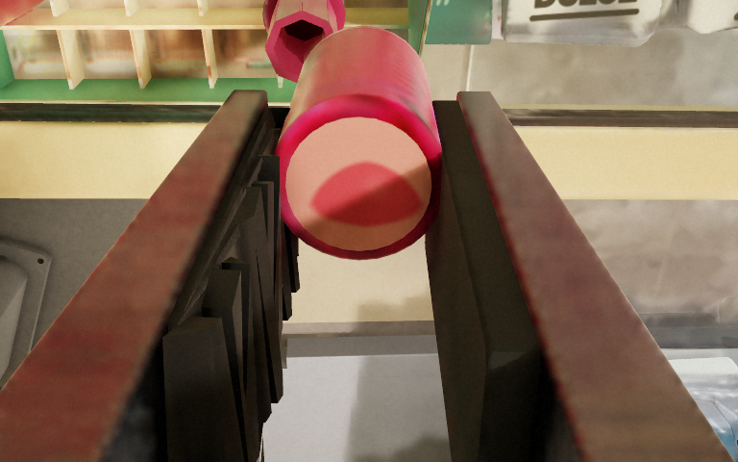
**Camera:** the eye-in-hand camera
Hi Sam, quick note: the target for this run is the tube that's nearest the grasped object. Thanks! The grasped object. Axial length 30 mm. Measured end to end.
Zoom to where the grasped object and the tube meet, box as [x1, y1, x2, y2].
[240, 0, 560, 320]
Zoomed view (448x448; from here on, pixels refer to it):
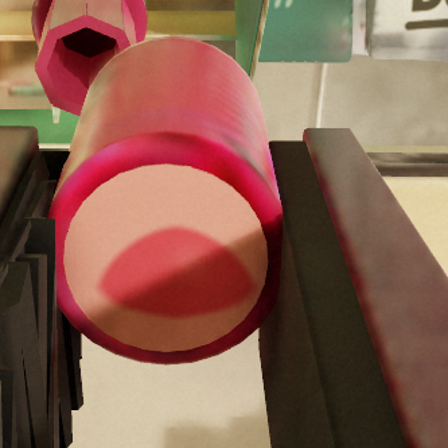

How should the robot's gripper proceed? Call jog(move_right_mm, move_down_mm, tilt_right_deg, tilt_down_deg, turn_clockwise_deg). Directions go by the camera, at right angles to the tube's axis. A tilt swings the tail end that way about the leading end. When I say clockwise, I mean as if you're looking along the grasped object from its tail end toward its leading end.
jog(-8.4, 2.9, 4, 0, 0)

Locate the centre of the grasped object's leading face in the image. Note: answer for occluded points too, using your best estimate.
[172, 127]

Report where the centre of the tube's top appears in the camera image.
[87, 68]

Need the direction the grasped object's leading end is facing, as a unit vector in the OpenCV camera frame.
[0.01, -0.47, 0.88]

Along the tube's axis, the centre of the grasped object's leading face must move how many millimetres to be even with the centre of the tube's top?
Hard to tell from nearly end-on: probably 22 to 37 mm. A look from the side would help.

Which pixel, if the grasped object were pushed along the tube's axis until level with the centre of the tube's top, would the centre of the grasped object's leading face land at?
[155, 43]
